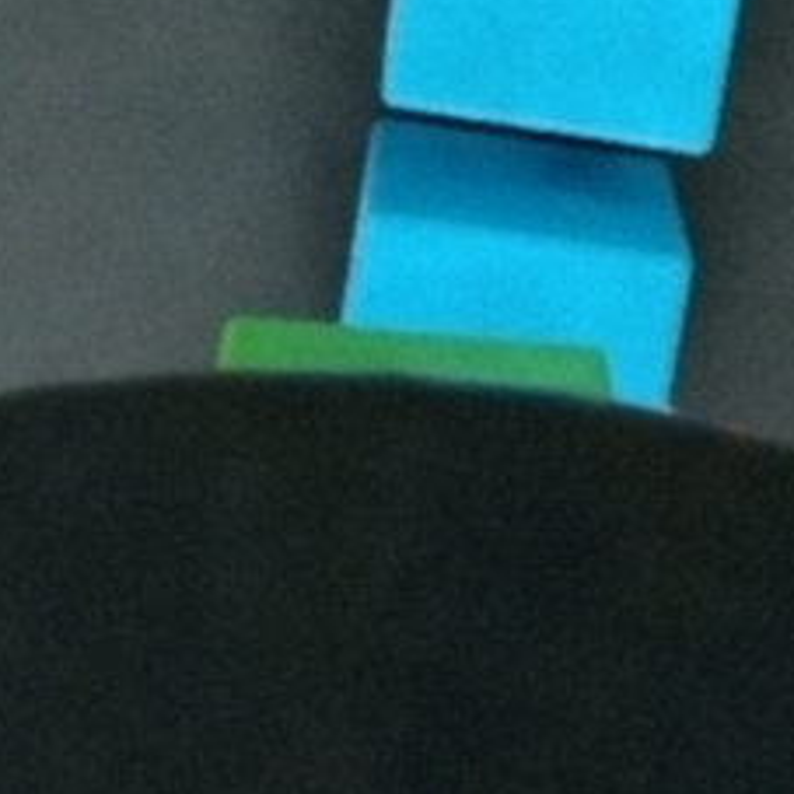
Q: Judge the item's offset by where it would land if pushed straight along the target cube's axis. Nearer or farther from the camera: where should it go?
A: farther

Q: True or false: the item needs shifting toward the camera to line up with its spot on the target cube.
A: False

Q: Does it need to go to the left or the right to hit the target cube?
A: right

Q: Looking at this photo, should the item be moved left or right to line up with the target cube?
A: It should be moved right.

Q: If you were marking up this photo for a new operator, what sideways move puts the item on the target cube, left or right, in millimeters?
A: Right, 8.7 mm

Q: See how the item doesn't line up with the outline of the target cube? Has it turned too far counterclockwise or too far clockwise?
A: counterclockwise

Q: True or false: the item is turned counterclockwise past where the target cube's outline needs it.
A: True
